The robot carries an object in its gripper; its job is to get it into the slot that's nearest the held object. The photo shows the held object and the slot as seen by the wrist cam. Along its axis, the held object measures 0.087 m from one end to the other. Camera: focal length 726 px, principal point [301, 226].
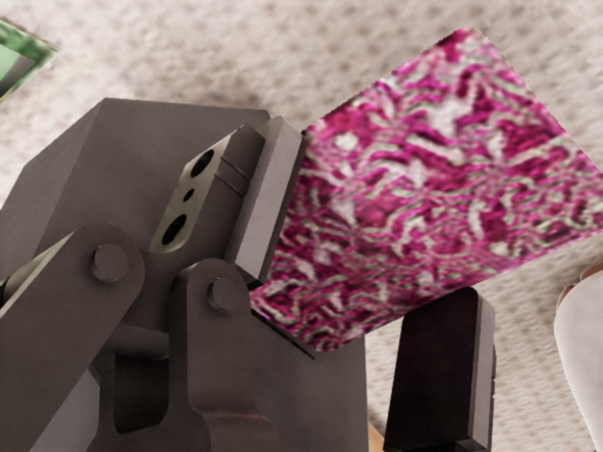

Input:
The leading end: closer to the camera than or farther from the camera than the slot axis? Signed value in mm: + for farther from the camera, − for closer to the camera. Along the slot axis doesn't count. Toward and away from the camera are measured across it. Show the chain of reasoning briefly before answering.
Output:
Leading end at [244, 301], slot at [242, 303]
Gap along the axis ≈ 2.9 mm
Pushed straight in, it lands at [235, 306]
Its miss has a component of 6.7 px closer to the camera
Scale that way ≈ 2.24 px/mm
Offset = 6.7 / 2.24 = 3.0 mm
Final answer: -3.0
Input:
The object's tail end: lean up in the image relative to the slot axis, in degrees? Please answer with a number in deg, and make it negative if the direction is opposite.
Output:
-1
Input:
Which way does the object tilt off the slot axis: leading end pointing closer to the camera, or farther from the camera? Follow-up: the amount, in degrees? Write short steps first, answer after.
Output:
If it were straight, the object would be seen about 56° from end-on
It's seen about 49° from end-on
Its tail end leans 56 - 49 = 7° closer to the camera, so its leading end points farther from the camera
Final answer: 7° farther
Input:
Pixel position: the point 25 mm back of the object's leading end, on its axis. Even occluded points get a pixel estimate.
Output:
[316, 262]
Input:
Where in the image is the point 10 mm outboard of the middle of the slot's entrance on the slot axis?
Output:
[271, 287]
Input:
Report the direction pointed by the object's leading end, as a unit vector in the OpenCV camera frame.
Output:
[-0.71, 0.42, 0.57]
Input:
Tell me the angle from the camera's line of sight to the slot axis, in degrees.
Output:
56
